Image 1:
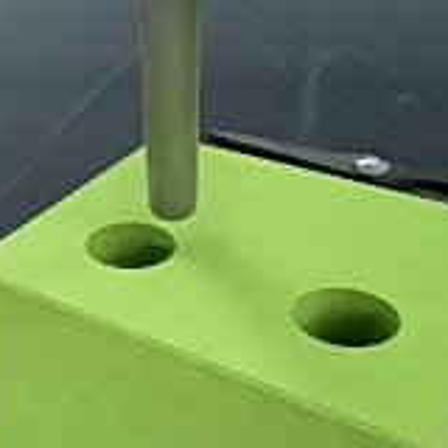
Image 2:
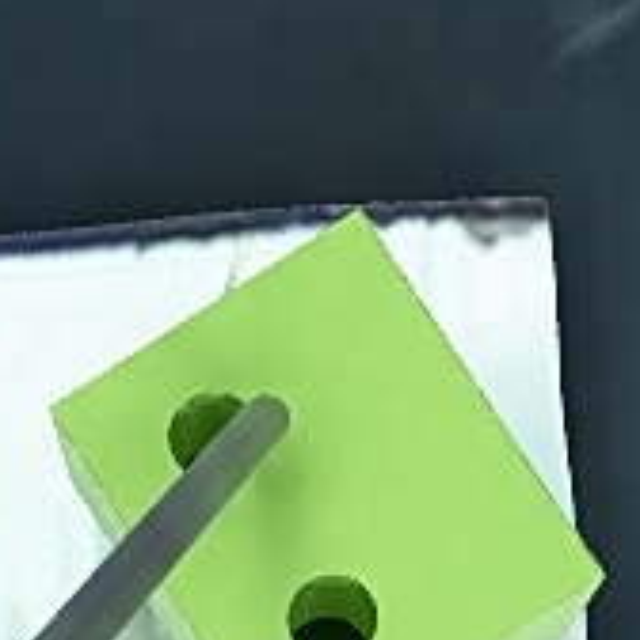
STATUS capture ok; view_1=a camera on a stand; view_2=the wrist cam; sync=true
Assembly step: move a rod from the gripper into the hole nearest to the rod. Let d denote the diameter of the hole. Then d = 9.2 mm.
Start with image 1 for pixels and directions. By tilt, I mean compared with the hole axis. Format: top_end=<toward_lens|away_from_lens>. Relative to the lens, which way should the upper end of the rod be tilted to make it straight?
top_end=away_from_lens
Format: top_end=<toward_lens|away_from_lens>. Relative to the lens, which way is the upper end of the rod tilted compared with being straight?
top_end=toward_lens
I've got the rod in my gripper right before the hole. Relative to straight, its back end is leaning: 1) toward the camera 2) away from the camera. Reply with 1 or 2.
1
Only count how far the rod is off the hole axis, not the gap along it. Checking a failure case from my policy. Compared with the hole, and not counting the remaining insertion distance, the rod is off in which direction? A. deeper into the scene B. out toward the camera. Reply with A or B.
A
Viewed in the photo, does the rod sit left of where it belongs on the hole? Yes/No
No
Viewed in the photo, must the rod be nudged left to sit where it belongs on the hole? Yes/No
Yes
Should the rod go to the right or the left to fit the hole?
It should go to the left.
